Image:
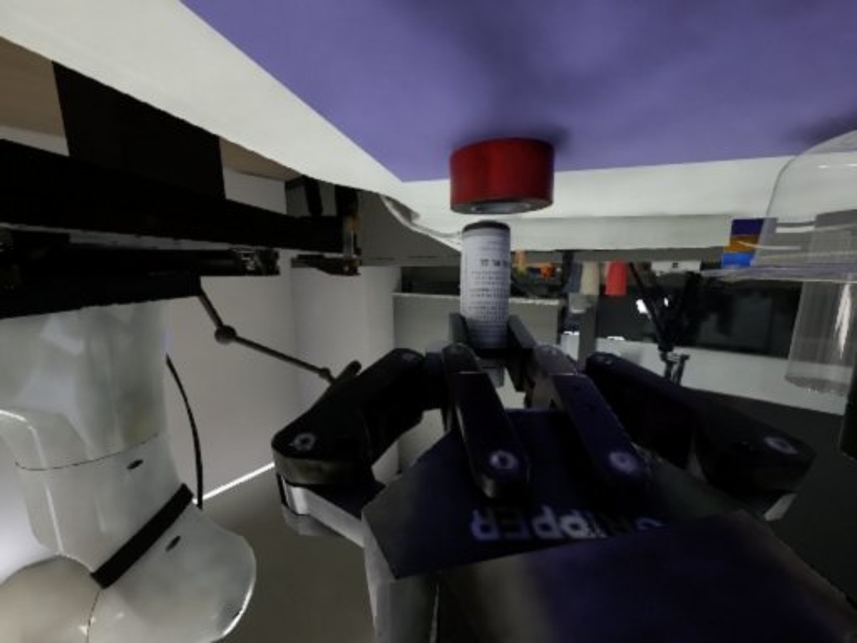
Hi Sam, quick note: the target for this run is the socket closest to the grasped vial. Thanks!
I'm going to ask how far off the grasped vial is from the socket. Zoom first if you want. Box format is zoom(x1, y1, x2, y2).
zoom(330, 130, 630, 430)
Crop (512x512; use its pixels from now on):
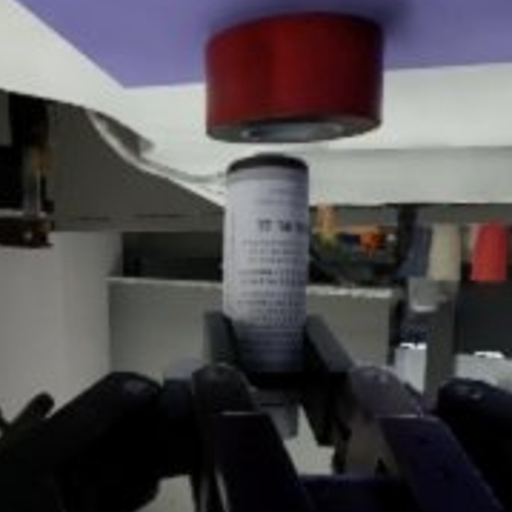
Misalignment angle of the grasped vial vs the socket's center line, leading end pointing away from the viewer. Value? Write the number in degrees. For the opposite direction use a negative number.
10
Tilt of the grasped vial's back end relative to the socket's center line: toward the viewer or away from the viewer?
toward
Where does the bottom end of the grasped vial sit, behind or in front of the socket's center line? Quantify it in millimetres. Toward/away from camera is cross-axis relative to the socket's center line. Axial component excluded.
Can't tell exactly from this view: probably between 24.0 mm in front and 1.0 mm in front. A closer look or another angle would help.
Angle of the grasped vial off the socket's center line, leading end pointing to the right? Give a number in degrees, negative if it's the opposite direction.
0
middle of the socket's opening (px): (291, 132)
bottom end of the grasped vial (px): (267, 165)
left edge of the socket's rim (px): (246, 134)
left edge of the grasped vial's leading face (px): (226, 166)
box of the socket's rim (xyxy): [246, 124, 337, 139]
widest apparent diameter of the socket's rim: 91 px
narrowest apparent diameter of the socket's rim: 14 px
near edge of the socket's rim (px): (292, 124)
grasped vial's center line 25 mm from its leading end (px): (265, 251)
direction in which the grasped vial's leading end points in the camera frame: [0.02, -1.00, -0.01]
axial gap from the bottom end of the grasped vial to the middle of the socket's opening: 10.5 mm
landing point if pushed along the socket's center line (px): (267, 127)
